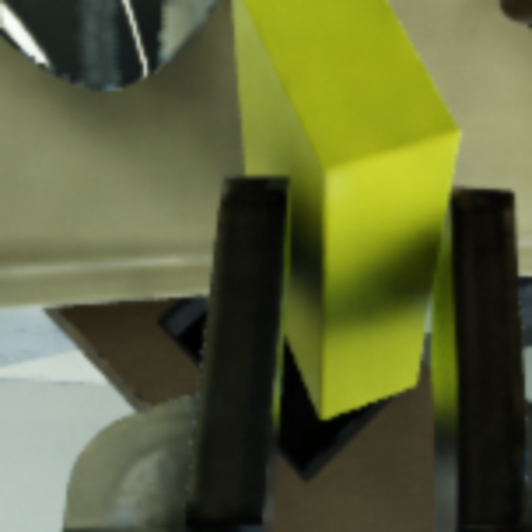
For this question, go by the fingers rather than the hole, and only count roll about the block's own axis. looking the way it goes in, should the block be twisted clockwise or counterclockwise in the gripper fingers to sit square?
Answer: clockwise

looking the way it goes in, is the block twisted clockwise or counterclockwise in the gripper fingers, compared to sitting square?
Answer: counterclockwise

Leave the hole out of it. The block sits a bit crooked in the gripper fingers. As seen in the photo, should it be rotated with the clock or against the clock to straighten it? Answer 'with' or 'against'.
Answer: with

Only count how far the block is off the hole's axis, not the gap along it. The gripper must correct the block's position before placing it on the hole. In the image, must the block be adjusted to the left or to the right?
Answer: To the left

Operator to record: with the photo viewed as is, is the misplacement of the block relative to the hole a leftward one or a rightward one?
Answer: Rightward

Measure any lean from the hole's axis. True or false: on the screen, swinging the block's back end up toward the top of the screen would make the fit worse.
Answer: True

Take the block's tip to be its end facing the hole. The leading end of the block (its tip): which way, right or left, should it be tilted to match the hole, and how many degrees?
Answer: Left, 7°

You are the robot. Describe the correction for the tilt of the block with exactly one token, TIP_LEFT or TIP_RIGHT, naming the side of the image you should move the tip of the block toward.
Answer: TIP_LEFT

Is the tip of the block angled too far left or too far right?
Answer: Too far right

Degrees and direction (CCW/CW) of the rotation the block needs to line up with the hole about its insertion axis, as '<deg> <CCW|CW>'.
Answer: 24 CCW

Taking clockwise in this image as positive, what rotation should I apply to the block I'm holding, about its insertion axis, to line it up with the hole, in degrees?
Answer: -24°

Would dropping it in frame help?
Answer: Yes

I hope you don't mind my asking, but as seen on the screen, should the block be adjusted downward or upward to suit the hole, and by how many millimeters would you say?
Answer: Downward, 1.5 mm
